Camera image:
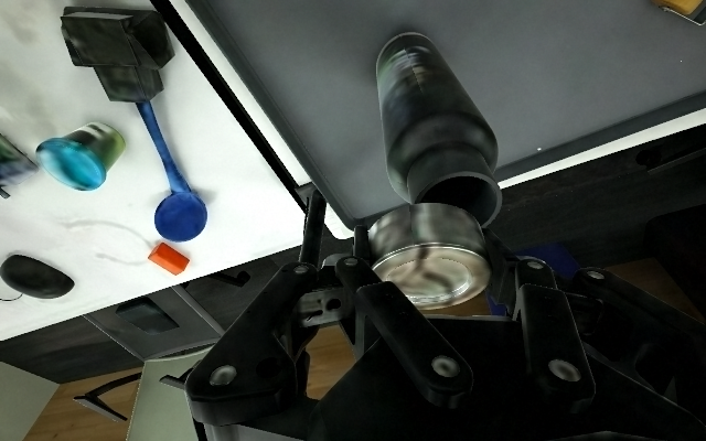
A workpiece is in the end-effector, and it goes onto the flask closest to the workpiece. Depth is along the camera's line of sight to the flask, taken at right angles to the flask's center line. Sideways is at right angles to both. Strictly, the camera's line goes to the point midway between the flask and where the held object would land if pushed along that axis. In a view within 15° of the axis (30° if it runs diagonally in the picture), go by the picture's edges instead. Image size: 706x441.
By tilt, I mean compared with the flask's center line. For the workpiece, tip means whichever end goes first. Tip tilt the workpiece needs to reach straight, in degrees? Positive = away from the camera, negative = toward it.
+6.3°
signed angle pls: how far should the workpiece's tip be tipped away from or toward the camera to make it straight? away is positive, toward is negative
+6.3°
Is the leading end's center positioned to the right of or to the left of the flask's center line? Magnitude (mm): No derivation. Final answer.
left, 21.4 mm
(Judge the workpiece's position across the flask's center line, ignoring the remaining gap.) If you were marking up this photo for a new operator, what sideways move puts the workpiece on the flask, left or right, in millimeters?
Right, 21.4 mm
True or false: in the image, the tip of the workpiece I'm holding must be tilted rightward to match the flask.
False
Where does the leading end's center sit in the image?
(422, 241)
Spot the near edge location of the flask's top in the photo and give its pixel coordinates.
(448, 173)
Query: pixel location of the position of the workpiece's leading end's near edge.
(408, 204)
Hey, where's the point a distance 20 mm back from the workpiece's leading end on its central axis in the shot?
(427, 276)
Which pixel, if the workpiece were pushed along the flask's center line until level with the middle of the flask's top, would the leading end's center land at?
(415, 210)
